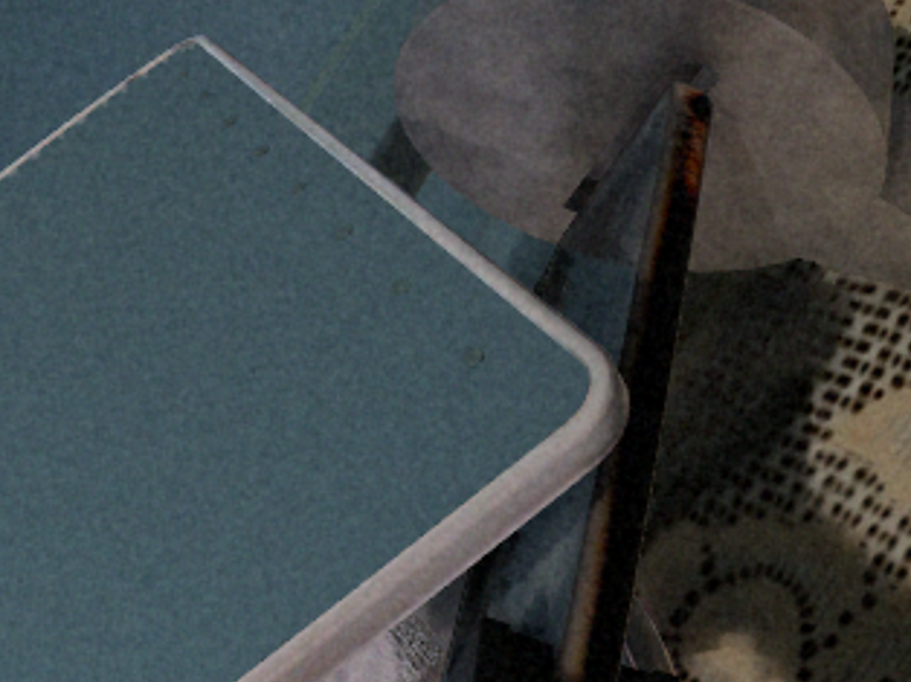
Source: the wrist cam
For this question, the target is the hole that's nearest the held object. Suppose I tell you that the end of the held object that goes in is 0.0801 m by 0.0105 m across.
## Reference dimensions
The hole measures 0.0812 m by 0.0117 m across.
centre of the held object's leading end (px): [626, 172]
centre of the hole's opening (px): [633, 148]
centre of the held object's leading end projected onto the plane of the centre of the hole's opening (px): [632, 147]
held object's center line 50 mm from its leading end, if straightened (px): [585, 351]
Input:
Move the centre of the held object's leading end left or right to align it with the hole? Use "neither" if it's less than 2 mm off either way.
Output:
neither
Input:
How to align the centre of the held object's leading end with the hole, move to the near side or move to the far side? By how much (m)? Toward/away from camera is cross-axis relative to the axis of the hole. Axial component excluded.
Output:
0.000 m
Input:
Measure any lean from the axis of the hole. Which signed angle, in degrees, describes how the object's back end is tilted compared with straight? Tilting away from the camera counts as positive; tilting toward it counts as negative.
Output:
-11°
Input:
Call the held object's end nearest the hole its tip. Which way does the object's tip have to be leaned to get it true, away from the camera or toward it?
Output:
Toward
